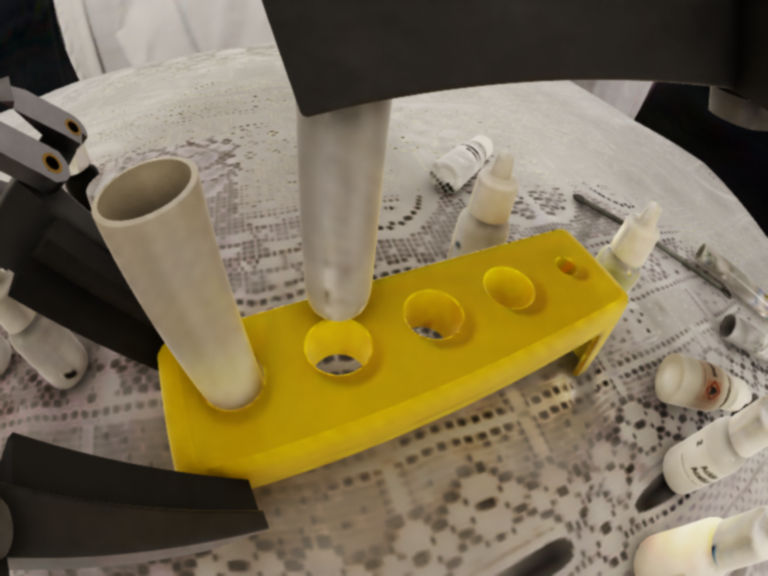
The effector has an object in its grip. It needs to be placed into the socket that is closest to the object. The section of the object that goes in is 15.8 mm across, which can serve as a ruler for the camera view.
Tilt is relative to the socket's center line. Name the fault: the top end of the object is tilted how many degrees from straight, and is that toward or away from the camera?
5 degrees away from the camera

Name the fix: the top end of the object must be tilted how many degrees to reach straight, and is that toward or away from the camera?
5 degrees toward the camera

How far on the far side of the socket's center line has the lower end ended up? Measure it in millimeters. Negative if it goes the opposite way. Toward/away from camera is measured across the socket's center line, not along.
9.1

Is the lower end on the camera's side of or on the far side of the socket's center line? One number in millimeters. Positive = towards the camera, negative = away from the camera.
-9.1
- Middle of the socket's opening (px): [338, 345]
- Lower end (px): [338, 305]
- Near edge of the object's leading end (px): [338, 325]
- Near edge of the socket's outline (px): [339, 374]
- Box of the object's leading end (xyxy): [311, 287, 364, 325]
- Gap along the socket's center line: 4.2 mm
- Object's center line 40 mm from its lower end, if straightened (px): [339, 163]
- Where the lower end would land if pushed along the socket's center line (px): [338, 315]
